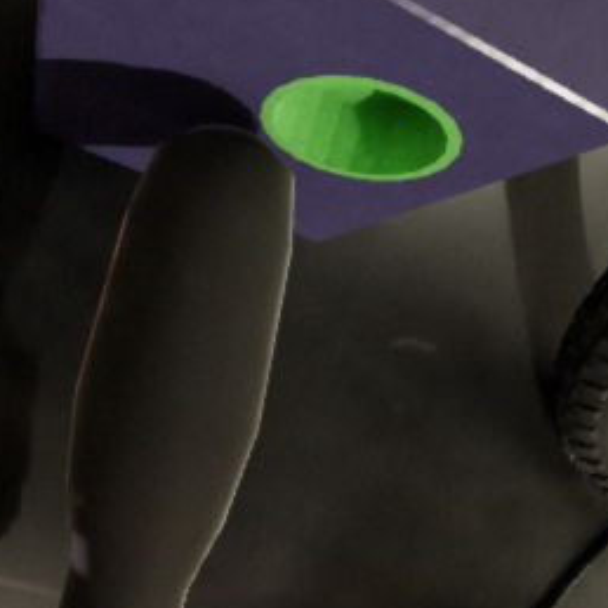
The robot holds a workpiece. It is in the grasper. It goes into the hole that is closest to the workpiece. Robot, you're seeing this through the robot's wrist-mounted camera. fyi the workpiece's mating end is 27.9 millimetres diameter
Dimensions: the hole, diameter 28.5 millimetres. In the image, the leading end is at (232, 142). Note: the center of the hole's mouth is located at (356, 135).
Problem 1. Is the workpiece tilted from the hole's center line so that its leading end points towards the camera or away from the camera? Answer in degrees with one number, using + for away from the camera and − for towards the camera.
0
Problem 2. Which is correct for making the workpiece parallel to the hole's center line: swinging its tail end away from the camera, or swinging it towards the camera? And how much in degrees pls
0°
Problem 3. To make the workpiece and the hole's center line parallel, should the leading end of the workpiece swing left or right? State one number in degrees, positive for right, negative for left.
+1
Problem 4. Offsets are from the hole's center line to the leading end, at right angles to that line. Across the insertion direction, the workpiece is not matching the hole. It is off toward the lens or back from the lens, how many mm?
Back from the lens, 3.1 mm.
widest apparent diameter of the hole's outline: 176 px
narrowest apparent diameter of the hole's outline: 86 px
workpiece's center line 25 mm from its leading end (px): (195, 283)
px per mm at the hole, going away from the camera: 3.1
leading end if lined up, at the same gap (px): (346, 165)
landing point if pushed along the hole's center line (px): (240, 114)
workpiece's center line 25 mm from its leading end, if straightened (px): (191, 282)
